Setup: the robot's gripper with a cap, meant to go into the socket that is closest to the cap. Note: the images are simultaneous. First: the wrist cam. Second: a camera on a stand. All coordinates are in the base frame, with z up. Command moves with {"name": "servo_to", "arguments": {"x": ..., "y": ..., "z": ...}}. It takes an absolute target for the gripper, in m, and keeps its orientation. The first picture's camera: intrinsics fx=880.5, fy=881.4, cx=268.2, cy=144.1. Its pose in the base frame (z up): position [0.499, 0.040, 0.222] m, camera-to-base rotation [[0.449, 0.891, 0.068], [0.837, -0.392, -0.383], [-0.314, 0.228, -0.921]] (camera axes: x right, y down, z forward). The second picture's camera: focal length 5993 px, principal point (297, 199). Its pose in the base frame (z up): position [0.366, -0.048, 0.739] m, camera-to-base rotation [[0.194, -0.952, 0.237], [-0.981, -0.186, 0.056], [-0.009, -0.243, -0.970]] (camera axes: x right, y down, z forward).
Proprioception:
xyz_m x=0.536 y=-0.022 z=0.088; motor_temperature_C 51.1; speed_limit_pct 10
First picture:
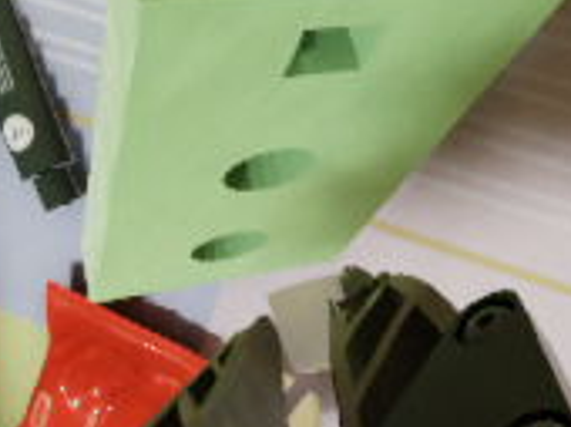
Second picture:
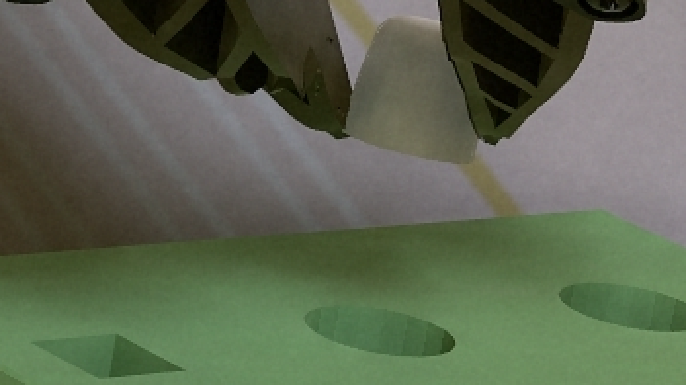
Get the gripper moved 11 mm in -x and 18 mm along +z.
{"name": "servo_to", "arguments": {"x": 0.525, "y": -0.022, "z": 0.106}}
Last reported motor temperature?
51.1 C
